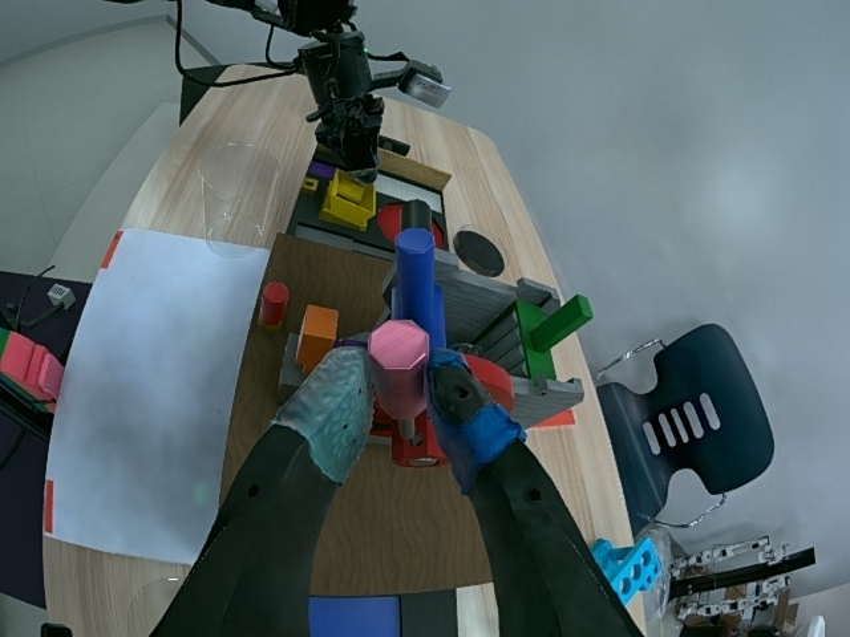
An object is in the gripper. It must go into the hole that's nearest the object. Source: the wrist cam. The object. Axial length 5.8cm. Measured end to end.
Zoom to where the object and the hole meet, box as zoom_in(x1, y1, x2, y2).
zoom_in(330, 370, 470, 510)
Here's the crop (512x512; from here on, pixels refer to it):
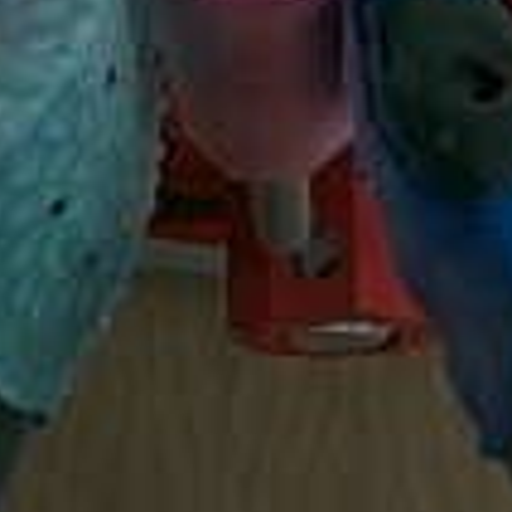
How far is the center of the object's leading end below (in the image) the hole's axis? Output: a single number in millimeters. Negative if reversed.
1.5
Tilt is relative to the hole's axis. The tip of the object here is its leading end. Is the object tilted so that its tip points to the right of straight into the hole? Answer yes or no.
no
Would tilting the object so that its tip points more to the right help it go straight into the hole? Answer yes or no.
yes
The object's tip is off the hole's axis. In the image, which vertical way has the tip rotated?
Down
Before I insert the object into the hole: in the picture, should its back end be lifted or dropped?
Dropped
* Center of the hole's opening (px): (312, 251)
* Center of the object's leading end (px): (284, 234)
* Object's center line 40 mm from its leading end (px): (263, 46)
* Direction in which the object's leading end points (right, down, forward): [-0.01, 0.59, 0.81]
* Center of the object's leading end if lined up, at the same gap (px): (282, 218)
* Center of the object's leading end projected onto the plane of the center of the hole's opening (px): (313, 266)
